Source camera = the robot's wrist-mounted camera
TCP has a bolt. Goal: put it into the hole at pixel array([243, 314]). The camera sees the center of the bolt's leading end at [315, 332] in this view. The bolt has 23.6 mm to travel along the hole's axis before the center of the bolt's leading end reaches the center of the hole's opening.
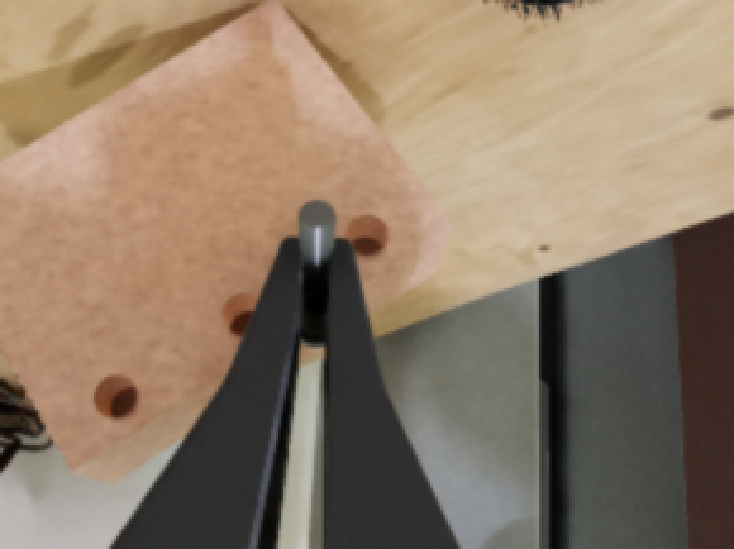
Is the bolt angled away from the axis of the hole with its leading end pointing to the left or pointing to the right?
Left

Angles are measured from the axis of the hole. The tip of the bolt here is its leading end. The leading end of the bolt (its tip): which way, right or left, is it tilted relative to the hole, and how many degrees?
Left, 5°

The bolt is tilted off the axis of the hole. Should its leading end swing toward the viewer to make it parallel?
No

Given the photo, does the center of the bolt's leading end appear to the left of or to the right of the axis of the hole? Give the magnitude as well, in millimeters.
14.0 mm right

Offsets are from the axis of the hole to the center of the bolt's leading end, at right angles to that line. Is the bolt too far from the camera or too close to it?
Too close to the camera, by 15.3 mm.

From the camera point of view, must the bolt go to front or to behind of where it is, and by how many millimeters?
To behind, 15.3 mm

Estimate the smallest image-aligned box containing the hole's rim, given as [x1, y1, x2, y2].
[221, 293, 265, 335]

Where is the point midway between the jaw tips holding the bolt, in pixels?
[317, 253]

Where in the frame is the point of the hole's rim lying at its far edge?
[238, 294]

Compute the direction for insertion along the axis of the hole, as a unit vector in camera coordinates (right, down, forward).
[0.07, 0.26, 0.96]

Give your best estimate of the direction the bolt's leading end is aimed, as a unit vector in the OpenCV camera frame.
[0.03, 0.44, 0.90]

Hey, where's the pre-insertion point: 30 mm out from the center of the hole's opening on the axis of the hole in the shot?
[225, 270]

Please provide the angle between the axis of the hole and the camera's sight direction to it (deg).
18

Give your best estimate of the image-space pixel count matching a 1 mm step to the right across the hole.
4.3

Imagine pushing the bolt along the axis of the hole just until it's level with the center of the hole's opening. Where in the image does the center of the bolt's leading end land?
[318, 359]
